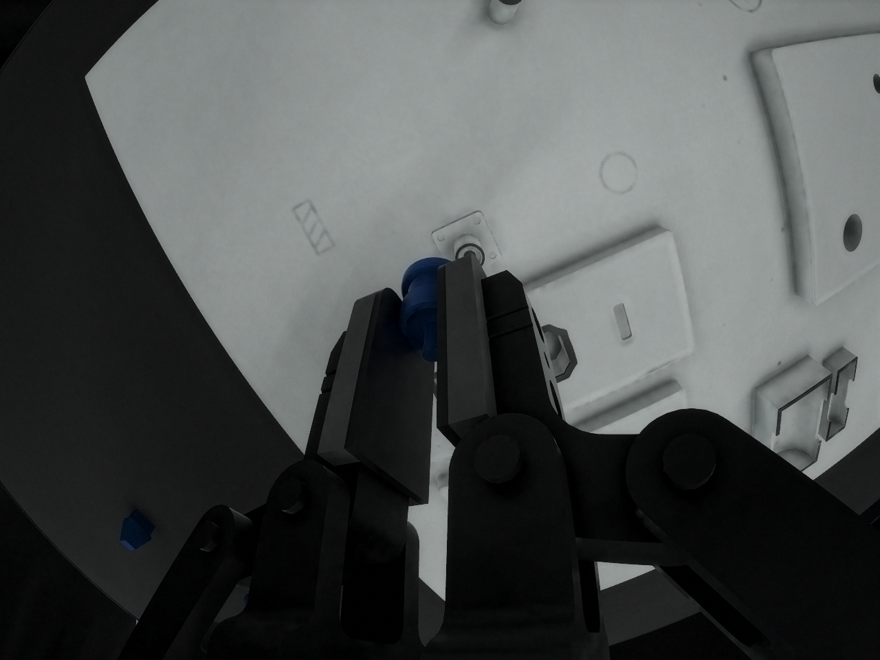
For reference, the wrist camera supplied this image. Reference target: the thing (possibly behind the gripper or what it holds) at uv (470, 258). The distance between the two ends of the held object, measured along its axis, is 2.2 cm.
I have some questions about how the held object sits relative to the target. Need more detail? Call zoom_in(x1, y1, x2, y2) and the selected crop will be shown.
zoom_in(310, 210, 530, 430)
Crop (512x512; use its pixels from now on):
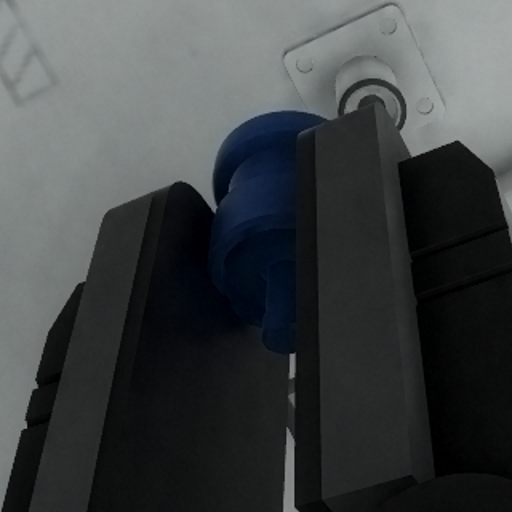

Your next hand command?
Swing the held object's tail end 18° toward the top of the picture, pivoting on its leading end. Move the held object 9.5 mm to the right and 0.8 mm toward the bottom of the picture. Then guide it straight on.

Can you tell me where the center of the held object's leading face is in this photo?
(290, 171)

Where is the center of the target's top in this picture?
(372, 112)

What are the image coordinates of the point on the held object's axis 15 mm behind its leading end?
(285, 278)

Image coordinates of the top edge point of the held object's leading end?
(289, 107)

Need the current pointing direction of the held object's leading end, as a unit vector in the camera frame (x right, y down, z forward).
[0.02, -0.68, 0.74]

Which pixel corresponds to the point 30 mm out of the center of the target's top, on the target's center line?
(393, 194)

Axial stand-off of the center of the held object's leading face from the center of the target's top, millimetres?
Hard to tell from nearly end-on: probably 18 to 31 mm. A look from the side would settle it.

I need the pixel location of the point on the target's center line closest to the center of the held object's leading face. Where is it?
(390, 179)

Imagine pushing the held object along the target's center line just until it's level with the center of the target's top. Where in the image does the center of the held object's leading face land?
(294, 106)

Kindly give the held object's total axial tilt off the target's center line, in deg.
18
